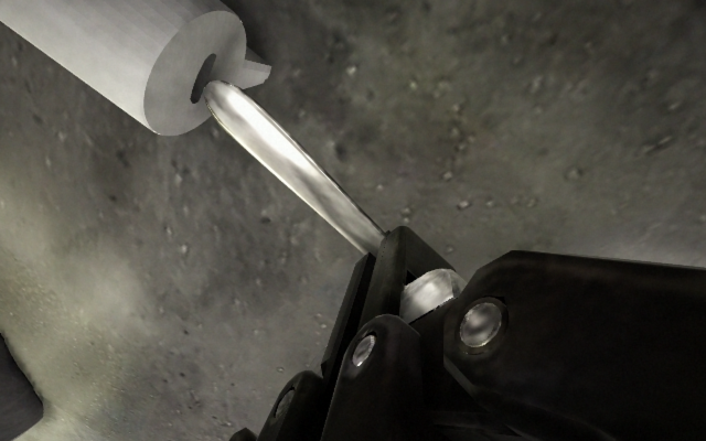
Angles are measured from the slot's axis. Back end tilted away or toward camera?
toward
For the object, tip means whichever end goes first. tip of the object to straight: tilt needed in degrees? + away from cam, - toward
-1.7°
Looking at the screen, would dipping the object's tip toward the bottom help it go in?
Yes
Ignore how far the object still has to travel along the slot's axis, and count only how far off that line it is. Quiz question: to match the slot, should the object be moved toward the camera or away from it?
Toward it
